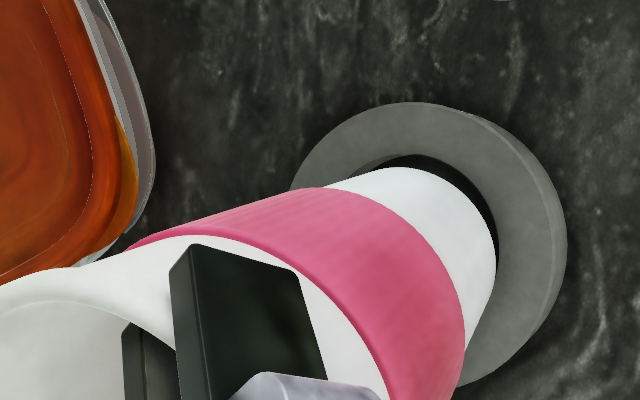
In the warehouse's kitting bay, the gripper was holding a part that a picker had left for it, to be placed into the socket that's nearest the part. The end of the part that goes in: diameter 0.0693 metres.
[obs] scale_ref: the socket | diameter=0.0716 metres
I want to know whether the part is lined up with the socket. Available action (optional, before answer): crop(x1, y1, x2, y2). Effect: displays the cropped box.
crop(260, 60, 600, 400)
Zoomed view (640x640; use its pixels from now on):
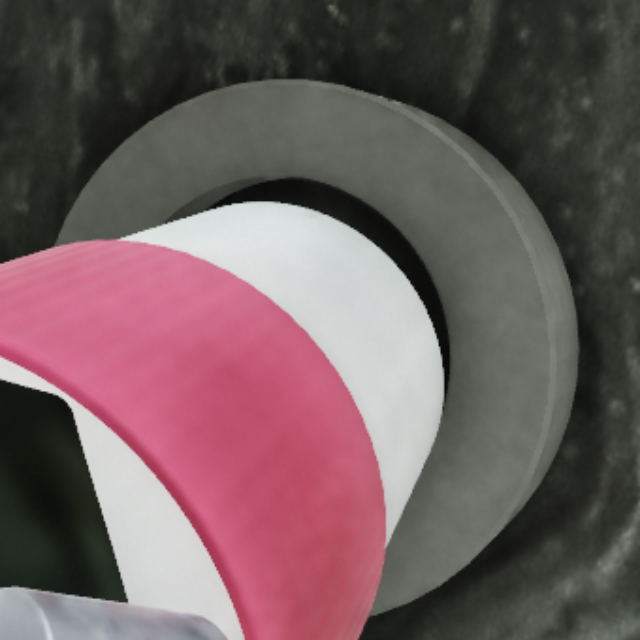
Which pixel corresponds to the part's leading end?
(272, 369)
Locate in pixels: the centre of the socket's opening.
(272, 352)
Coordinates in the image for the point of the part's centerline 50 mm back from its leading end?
(170, 458)
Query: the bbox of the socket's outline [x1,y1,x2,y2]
[115, 176, 450, 528]
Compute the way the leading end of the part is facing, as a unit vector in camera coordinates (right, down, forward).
[0.44, -0.22, 0.87]
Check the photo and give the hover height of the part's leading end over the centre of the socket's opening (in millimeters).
7.5 mm
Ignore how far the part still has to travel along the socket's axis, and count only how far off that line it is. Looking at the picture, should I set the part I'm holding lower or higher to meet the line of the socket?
higher
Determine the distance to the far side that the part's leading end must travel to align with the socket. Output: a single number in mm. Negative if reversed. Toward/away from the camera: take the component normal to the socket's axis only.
1.9
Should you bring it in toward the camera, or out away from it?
Out away from it
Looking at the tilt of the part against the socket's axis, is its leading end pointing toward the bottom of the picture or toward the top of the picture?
Up
